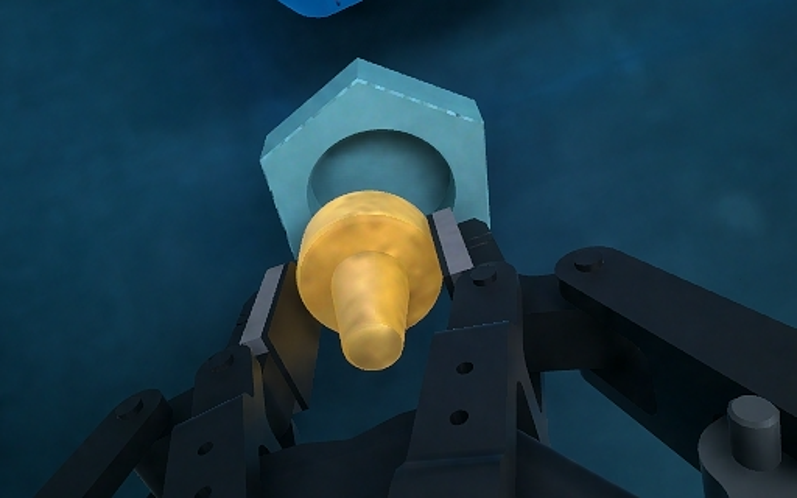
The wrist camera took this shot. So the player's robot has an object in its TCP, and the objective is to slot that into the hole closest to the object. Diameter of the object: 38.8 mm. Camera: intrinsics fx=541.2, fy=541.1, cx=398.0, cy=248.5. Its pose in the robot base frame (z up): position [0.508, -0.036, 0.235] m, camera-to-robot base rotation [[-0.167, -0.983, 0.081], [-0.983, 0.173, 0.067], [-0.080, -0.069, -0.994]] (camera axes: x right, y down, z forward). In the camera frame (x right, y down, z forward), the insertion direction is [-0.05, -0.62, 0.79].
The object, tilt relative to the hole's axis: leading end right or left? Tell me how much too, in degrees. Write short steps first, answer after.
Leading end at (369, 250)
30 mm back along its center line: (371, 310)
If it were straight, that would be at (370, 325)
The difference has a component of 1.6 px right
At about 4.1 px/mm, that's 1.6 / 4.1 = 0.4 mm
Its rear end leans asin(0.4 / 30) = 1° that way, so its leading end points left
Final answer: Left, 1 degree
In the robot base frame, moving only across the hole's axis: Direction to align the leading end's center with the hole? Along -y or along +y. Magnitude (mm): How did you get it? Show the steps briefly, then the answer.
Move right ≈ 4.1 mm, along [-0.13, -0.98, -0.12]
Move farther from the camera ≈ -14.6 mm, along [-0.72, 0.17, -0.67]
y: 4.1 × -0.98 + -14.6 × 0.17 = -6.5 mm
Final answer: -y, 6.5 mm
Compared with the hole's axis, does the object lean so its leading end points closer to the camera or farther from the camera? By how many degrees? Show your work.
If it were straight, the object would be seen about 38° from end-on
It's seen about 29° from end-on
Its rear end leans 38 - 29 = 9° closer to the camera, so its leading end points farther from the camera
Final answer: Farther, 9 degrees
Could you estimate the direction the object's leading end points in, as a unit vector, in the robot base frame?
[0.55, 0.04, -0.83]
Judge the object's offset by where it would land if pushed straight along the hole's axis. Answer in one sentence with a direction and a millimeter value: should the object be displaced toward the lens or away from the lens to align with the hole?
It should be displaced 14.6 mm toward the lens.
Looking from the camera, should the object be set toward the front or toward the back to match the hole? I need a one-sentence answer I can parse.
It should be set toward the front.
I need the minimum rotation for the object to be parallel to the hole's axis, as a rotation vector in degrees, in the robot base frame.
[-2, -9, -2]
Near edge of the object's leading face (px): (366, 188)
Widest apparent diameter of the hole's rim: 149 px
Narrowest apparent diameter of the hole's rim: 126 px
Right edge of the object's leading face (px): (435, 247)
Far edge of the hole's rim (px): (383, 255)
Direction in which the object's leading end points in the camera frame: [-0.07, -0.48, 0.88]
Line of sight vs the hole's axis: 33 degrees
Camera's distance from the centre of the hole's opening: 15.3 cm
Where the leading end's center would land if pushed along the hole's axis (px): (369, 239)
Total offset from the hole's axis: 15.2 mm
